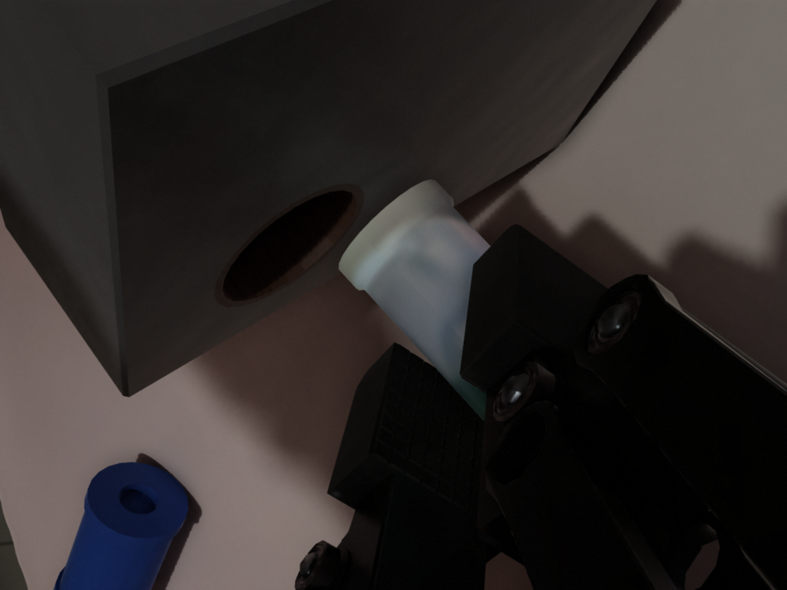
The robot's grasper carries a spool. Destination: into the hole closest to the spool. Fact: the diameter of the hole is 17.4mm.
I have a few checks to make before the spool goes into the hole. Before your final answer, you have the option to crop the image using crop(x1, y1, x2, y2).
crop(200, 0, 640, 440)
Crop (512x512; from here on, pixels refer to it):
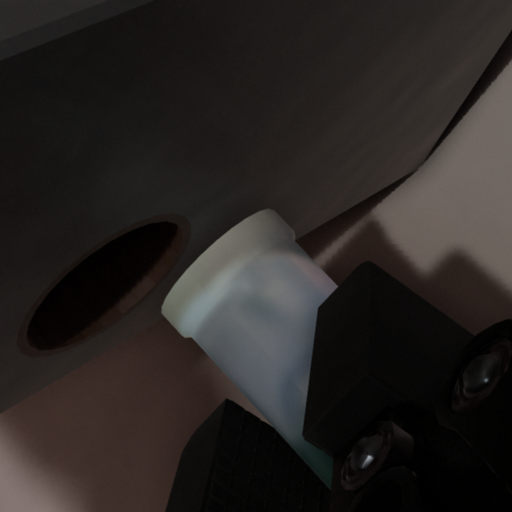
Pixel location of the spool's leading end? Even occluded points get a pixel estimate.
[218, 263]
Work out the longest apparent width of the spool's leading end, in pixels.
153 px
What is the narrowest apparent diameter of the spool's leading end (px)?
34 px
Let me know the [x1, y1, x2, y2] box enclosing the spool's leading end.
[161, 208, 275, 315]
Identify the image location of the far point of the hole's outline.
[129, 308]
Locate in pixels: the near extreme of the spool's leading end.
[210, 246]
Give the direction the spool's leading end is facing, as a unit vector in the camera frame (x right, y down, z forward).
[-0.67, -0.73, 0.16]
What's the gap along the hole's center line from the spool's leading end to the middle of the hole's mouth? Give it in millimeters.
3 mm
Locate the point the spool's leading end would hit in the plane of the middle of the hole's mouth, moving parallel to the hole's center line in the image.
[201, 242]
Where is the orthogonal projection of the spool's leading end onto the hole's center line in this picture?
[125, 310]
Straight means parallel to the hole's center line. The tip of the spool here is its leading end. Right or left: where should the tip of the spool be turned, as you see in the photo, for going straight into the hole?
right
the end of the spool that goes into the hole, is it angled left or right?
left
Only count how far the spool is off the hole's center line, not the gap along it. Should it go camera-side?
Yes.
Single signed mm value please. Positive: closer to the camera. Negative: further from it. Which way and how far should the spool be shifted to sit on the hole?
7
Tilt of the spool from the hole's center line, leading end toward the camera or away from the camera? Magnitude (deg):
toward, 4.1°
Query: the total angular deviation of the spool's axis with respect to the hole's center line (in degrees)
5.1°
